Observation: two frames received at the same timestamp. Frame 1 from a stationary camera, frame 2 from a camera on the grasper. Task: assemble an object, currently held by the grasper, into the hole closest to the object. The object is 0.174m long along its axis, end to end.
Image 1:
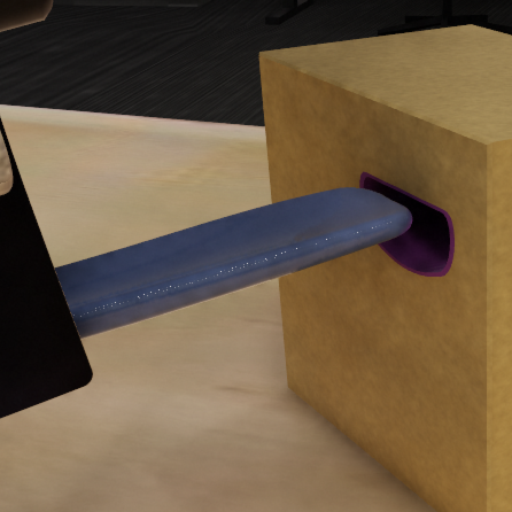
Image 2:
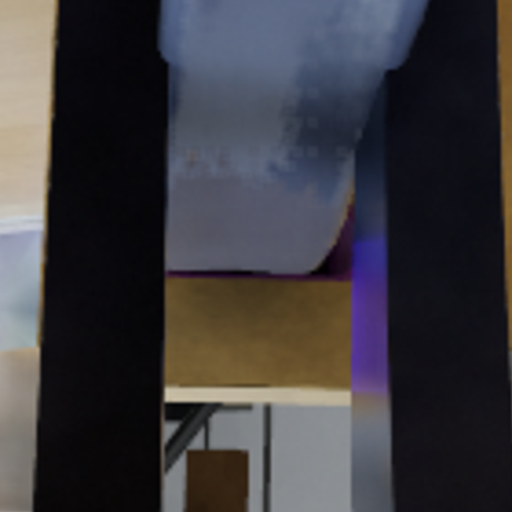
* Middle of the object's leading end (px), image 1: [397, 207]
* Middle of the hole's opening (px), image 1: [404, 230]
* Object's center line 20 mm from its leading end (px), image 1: [269, 247]
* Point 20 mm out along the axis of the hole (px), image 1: [278, 258]
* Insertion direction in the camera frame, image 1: [0.84, -0.27, 0.47]
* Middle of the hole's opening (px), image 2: [243, 223]
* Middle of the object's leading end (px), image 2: [233, 259]
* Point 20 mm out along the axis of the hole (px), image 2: [250, 193]
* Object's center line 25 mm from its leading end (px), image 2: [245, 199]
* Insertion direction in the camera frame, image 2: [-0.08, 0.21, 0.97]
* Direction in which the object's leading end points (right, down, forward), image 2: [-0.10, 0.31, 0.95]
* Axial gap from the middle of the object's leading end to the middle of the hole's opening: 0.16 cm
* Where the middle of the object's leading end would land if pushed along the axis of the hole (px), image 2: [233, 261]
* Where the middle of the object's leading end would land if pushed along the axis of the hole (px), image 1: [407, 205]
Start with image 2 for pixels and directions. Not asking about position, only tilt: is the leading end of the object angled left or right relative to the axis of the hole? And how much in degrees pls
1° left
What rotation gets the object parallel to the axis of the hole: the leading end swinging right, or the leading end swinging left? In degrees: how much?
1° right
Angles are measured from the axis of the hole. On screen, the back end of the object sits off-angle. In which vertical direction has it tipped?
Up
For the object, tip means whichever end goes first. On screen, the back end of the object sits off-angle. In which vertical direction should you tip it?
Down
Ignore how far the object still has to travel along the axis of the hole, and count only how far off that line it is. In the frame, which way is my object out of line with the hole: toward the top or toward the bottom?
bottom
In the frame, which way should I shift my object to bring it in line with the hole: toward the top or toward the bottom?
top
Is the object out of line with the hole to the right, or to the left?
left
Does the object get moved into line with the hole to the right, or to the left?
right
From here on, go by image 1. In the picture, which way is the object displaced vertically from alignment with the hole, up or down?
Up
